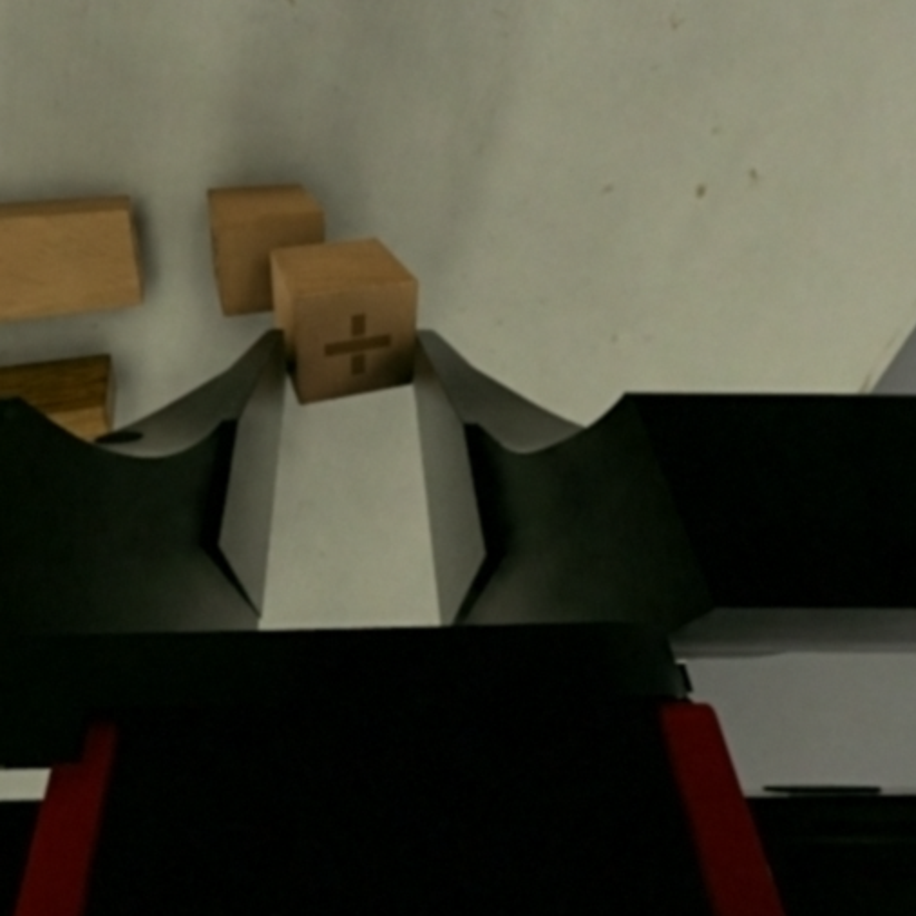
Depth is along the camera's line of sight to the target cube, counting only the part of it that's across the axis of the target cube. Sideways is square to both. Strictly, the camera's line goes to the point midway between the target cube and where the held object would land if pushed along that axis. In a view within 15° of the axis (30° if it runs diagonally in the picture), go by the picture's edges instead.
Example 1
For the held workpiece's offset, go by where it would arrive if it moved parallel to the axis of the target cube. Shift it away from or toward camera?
Toward
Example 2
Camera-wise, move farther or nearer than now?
Nearer
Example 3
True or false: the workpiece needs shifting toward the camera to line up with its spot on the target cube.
True
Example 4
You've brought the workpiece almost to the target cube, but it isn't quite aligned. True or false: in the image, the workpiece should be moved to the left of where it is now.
True
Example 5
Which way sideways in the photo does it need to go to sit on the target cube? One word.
left
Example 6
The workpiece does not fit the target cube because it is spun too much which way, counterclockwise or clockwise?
counterclockwise
